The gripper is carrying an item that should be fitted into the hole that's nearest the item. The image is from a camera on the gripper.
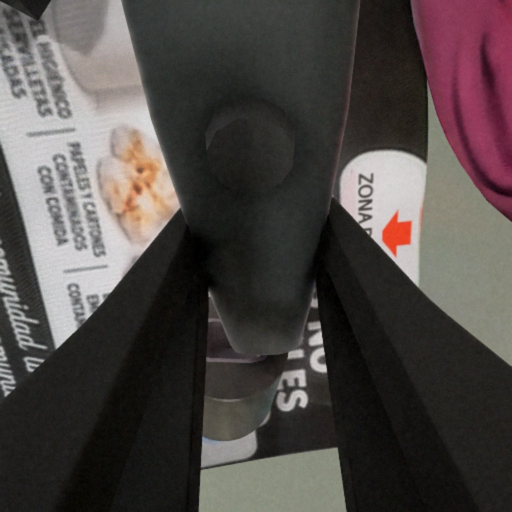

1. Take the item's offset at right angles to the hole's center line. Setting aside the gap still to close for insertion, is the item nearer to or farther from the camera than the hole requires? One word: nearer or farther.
nearer
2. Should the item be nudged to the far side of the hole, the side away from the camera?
Yes
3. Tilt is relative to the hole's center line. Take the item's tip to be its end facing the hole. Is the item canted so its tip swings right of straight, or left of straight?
Right
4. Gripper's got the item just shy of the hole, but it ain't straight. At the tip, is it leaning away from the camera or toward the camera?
Away
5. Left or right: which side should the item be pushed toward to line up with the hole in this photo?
left
